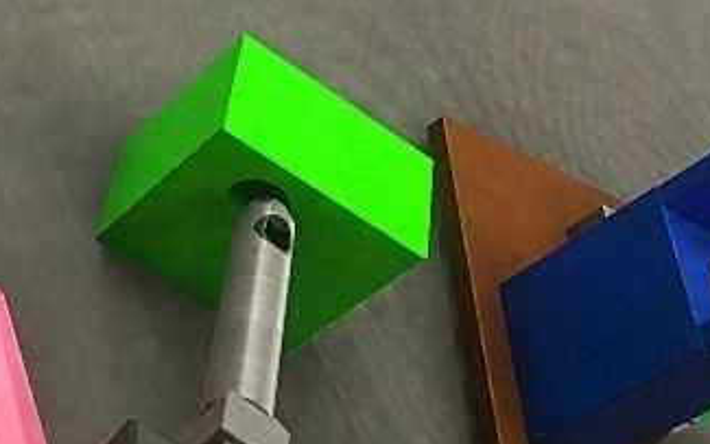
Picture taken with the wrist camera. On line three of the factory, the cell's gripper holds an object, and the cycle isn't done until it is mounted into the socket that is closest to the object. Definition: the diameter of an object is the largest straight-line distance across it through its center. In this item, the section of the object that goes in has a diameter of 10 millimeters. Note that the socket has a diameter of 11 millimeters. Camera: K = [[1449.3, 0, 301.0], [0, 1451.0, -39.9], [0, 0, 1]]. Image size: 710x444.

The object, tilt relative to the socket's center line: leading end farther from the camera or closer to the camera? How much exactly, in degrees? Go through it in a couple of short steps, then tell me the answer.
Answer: If it were straight, the object would be seen about 48° from end-on
It's seen about 39° from end-on
Its back end leans 48 - 39 = 9° closer to the camera, so its leading end points farther from the camera
So: farther, 9 degrees

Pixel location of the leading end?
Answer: [266, 213]

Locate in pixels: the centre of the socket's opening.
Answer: [257, 203]

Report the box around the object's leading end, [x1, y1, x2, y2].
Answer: [241, 193, 290, 232]

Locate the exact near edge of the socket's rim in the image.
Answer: [261, 180]

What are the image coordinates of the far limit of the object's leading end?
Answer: [262, 232]

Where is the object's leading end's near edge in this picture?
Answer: [269, 194]

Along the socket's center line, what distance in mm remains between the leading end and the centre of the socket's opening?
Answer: 1.8 mm

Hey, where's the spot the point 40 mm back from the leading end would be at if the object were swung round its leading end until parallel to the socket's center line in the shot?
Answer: [229, 421]

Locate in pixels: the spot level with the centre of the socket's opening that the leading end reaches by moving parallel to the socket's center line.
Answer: [267, 205]
